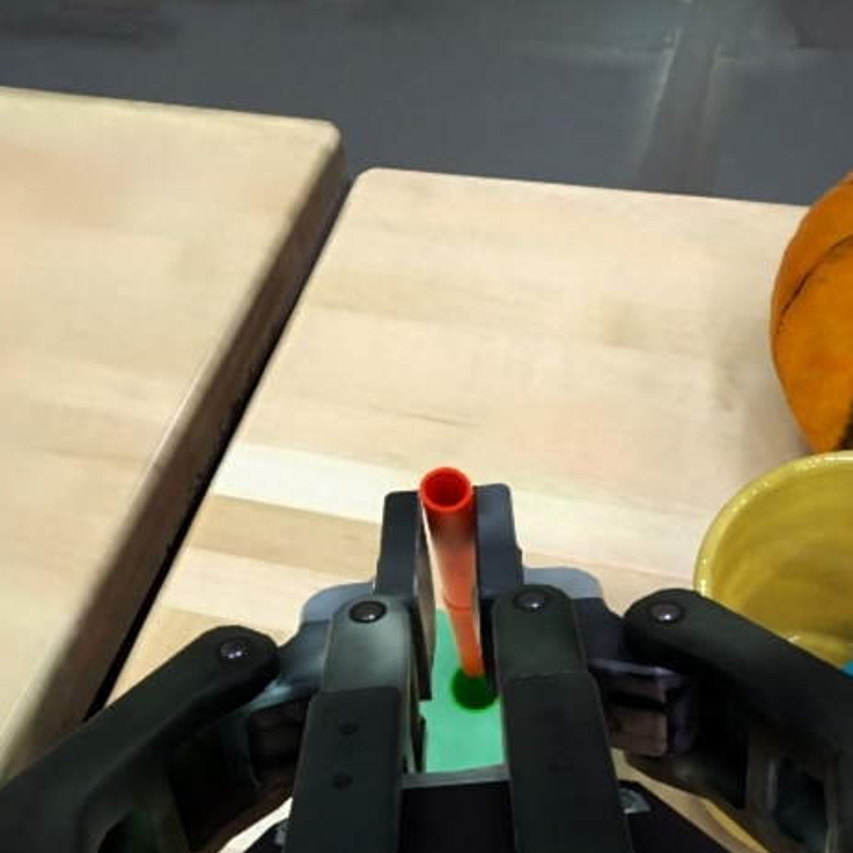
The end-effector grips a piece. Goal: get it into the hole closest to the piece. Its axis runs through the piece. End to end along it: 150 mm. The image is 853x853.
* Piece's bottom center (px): (474, 660)
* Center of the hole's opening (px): (476, 685)
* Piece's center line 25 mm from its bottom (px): (471, 643)
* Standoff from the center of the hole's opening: 2 mm
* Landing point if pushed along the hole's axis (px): (475, 663)
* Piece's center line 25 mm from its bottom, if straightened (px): (465, 621)

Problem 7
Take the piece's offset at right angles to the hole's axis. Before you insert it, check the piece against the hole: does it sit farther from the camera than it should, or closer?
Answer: Farther

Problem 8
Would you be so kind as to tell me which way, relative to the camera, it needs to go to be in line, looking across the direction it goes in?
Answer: Toward the camera

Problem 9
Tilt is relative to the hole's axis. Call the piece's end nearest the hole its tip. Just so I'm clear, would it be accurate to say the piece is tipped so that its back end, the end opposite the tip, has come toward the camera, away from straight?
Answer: Yes

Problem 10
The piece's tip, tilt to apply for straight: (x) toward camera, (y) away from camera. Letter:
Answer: x

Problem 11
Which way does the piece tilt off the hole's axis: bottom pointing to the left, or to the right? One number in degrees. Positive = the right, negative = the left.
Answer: -1
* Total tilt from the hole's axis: 15°
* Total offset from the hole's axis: 7 mm
